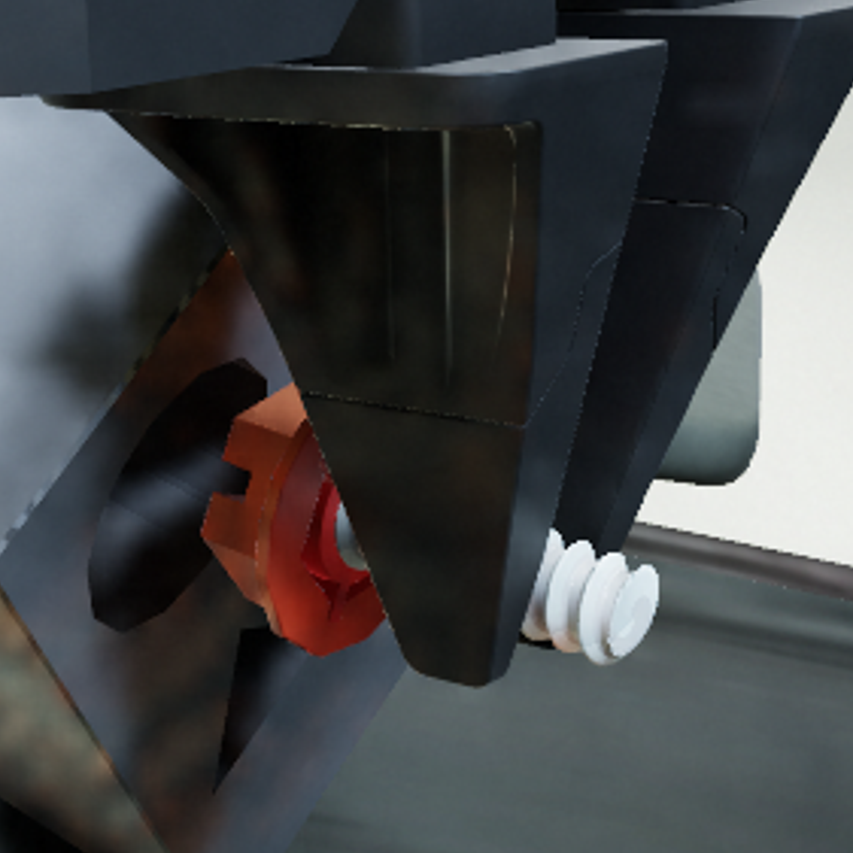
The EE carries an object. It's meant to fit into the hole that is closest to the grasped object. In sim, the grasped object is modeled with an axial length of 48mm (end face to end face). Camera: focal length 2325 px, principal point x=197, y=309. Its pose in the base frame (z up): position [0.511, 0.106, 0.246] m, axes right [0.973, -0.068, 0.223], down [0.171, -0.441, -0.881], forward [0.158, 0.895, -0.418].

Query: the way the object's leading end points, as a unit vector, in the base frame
[-0.67, 0.71, -0.21]
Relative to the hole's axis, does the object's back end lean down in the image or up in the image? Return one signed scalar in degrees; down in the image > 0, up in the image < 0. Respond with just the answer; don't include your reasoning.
-6
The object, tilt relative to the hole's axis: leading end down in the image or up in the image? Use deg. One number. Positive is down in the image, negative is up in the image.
6
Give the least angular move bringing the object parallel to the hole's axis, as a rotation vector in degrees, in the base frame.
[8, 10, 8]
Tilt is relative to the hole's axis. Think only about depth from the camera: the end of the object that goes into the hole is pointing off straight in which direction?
Away from the camera
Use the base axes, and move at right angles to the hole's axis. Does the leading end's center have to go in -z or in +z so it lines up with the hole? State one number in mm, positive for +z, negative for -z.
-1.2
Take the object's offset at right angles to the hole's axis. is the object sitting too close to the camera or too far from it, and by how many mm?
too far from the camera, 8.4 mm
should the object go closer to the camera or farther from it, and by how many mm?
closer to the camera, 8.4 mm
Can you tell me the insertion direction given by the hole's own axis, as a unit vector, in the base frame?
[-0.78, 0.62, 0.00]
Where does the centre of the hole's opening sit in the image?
x=181, y=496
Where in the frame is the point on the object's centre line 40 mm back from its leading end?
x=565, y=592
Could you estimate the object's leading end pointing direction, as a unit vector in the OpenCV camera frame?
[-0.75, -0.24, 0.62]
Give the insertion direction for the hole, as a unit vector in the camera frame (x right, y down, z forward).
[-0.80, -0.41, 0.43]
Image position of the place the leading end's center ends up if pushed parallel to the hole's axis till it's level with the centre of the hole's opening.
x=234, y=460
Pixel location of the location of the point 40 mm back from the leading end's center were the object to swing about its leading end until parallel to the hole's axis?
x=575, y=644
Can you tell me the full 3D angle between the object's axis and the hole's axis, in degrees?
15 degrees
